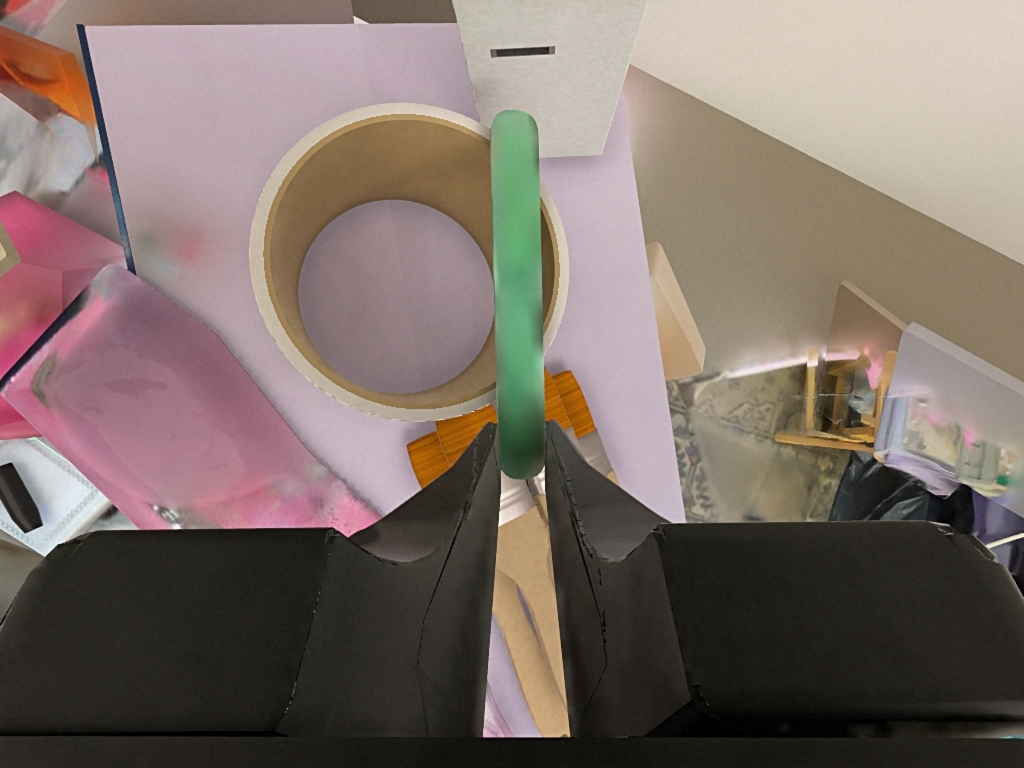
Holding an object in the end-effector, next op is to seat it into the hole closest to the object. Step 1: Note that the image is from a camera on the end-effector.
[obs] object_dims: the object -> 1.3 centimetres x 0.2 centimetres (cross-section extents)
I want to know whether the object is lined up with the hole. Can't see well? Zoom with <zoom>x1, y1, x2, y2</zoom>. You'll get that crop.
<zoom>380, 0, 680, 300</zoom>
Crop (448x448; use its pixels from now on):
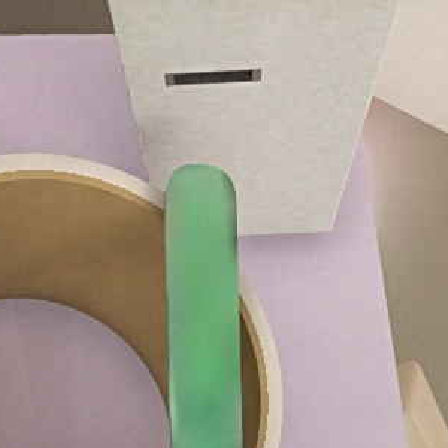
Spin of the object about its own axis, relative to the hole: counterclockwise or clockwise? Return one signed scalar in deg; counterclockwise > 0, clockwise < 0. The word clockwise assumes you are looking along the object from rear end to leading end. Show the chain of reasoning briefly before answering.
Across its leading end, its midline runs from (173, 164) to (225, 168)
Matched to the hole, that would run from (173, 167) to (226, 165)
So it's rolled about 14° clockwise
=> -14
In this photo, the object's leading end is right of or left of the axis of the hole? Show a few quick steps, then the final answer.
Leading end at (199, 166), hole at (213, 77)
Gap along the axis ≈ 15.9 mm
Pushed straight in, it lands at (197, 77)
Its miss has a component of 15.7 px left
Scale that way ≈ 5.56 px/mm
Offset = 15.7 / 5.56 = 2.8 mm
=> left
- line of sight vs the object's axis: 66°
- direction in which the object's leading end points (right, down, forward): [-0.02, -1.00, -0.03]
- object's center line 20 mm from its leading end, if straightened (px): (202, 278)
